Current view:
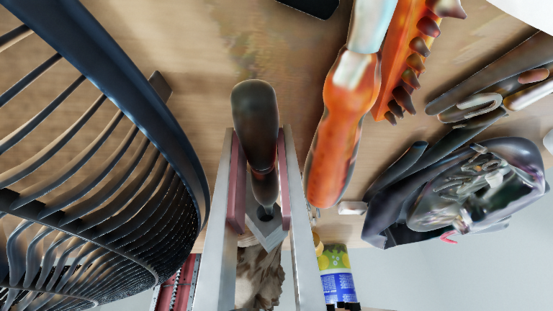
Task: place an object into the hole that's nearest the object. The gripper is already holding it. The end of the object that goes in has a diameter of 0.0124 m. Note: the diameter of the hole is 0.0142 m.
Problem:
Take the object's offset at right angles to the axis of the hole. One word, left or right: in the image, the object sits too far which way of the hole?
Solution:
right
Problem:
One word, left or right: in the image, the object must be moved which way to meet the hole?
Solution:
left
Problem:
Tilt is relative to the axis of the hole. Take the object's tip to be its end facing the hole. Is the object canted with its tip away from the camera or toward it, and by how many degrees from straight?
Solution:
Tip toward the camera, 4°
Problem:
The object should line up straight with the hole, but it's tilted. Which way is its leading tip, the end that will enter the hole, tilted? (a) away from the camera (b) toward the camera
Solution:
b
